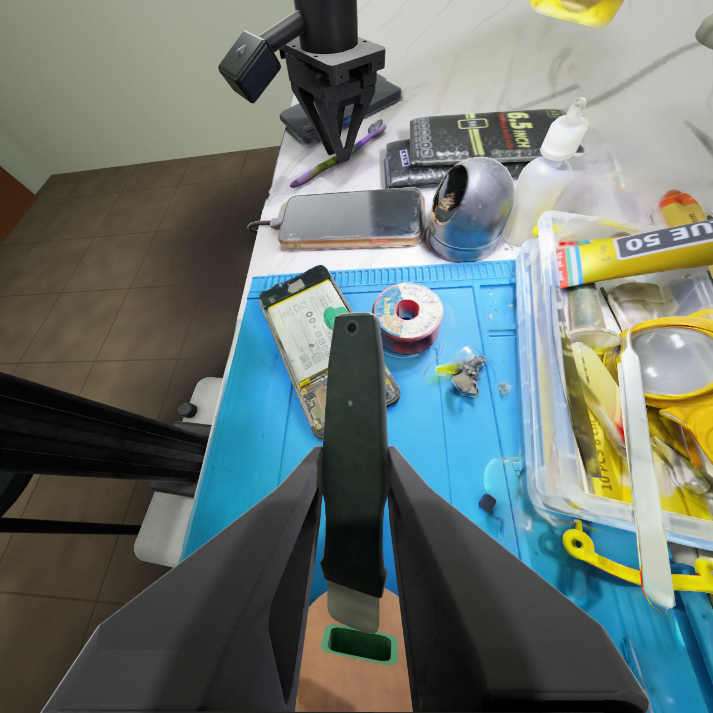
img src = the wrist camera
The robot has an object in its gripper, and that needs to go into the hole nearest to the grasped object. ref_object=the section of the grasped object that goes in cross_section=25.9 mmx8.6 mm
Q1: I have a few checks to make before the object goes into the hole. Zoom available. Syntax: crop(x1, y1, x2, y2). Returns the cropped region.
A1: crop(150, 303, 560, 713)
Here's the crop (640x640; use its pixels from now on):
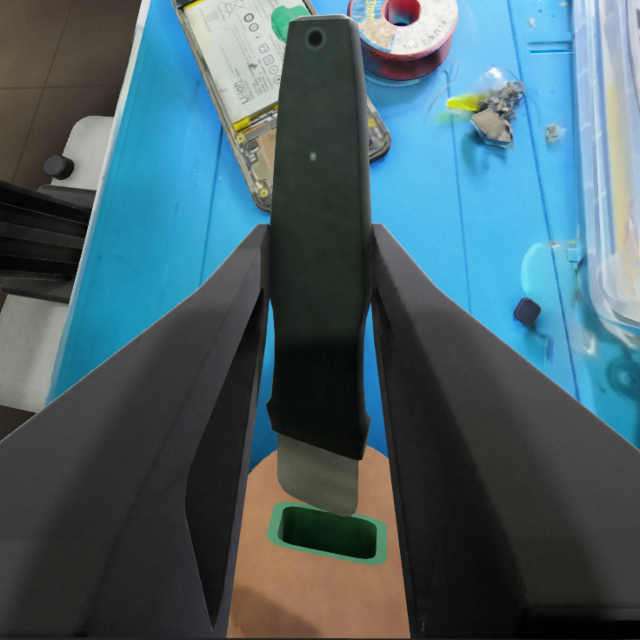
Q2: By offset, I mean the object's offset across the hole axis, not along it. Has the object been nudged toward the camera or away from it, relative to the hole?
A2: Toward it
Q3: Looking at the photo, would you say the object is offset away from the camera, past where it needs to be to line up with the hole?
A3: No
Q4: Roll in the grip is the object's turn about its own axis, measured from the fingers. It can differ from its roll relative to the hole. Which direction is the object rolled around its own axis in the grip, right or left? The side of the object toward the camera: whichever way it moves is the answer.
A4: left
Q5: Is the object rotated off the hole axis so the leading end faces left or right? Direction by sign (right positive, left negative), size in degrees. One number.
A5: -1
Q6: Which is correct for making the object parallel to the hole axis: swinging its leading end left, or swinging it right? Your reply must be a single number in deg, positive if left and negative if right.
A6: -1
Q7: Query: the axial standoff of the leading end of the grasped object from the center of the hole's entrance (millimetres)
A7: 21 mm
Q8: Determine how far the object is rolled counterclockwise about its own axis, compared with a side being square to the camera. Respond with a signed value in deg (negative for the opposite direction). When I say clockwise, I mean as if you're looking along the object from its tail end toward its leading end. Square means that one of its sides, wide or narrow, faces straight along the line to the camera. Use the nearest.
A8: -22
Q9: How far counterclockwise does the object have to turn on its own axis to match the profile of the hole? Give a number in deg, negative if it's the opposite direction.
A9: 13
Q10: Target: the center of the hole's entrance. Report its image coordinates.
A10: (327, 531)
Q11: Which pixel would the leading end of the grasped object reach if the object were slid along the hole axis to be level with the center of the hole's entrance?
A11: (315, 578)
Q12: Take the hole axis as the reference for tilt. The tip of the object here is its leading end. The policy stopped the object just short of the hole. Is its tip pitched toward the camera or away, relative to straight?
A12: Its tip is pitched toward the camera.
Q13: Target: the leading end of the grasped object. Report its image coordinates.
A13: (315, 506)
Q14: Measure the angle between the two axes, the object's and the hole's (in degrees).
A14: 8 degrees
